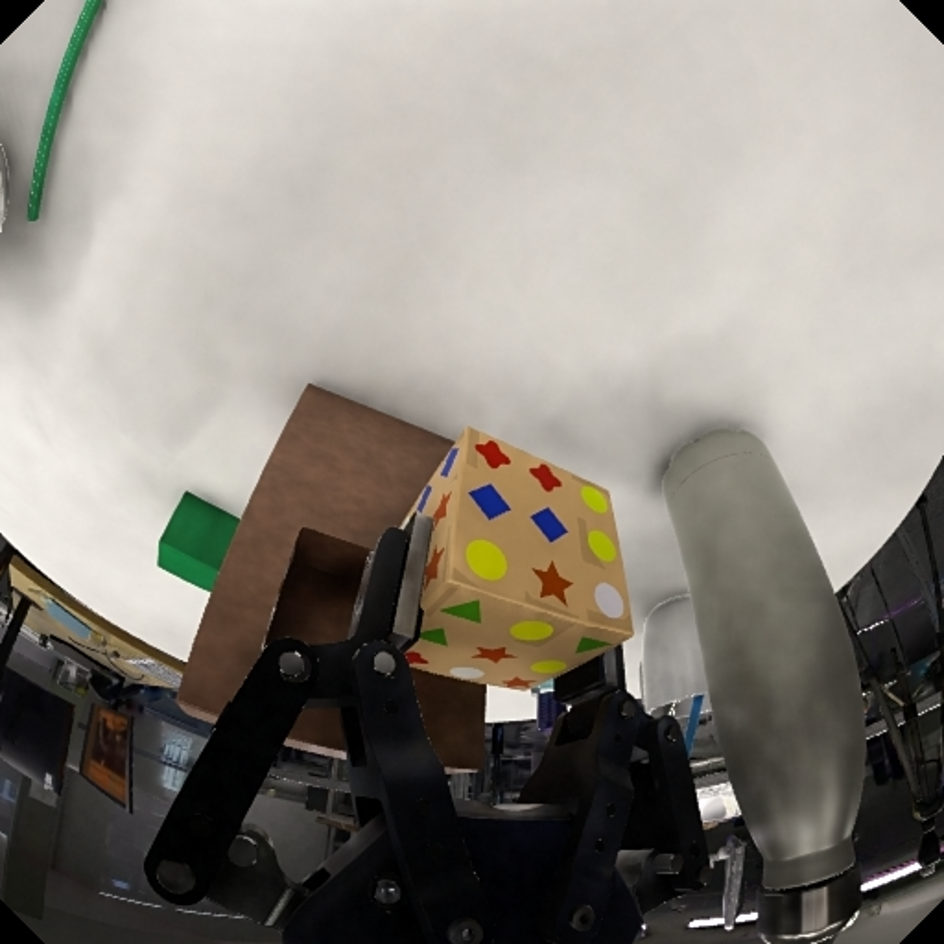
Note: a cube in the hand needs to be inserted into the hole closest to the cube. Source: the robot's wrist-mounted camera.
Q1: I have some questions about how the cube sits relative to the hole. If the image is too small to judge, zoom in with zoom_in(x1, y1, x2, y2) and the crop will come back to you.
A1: zoom_in(110, 374, 680, 944)
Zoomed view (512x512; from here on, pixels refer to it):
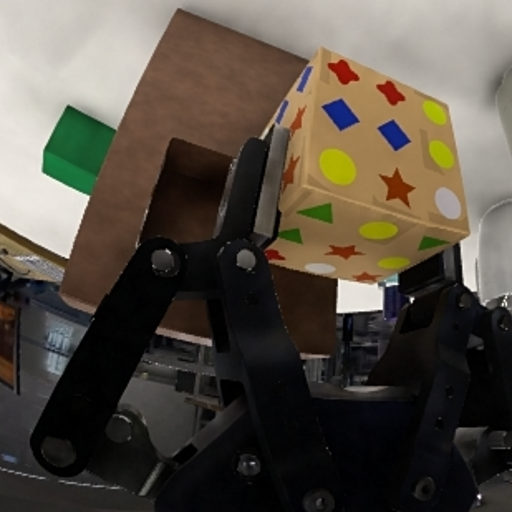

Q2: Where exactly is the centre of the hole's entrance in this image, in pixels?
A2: (221, 217)

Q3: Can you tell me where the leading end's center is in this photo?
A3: (312, 210)

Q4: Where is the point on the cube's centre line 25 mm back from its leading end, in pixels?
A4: (344, 182)

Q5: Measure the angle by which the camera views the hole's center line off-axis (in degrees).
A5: 25

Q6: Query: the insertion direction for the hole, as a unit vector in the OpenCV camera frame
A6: [-0.46, 0.60, 0.66]

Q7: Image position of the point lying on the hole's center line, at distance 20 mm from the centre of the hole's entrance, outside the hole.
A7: (234, 199)

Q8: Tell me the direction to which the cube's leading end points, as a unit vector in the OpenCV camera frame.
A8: [-0.46, 0.62, 0.63]

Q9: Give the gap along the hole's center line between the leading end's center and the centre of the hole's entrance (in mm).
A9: 19.9

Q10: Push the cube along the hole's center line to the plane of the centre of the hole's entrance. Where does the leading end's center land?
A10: (292, 227)

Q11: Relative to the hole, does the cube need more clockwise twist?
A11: No.

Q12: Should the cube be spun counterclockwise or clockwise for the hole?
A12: Counterclockwise

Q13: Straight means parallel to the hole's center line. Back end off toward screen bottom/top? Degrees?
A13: Toward screen top, 2°

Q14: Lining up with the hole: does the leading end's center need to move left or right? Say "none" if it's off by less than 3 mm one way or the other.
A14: Left

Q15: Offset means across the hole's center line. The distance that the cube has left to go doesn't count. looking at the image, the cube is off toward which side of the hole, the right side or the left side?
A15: the right side

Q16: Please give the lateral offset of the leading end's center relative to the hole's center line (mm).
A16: 31.4
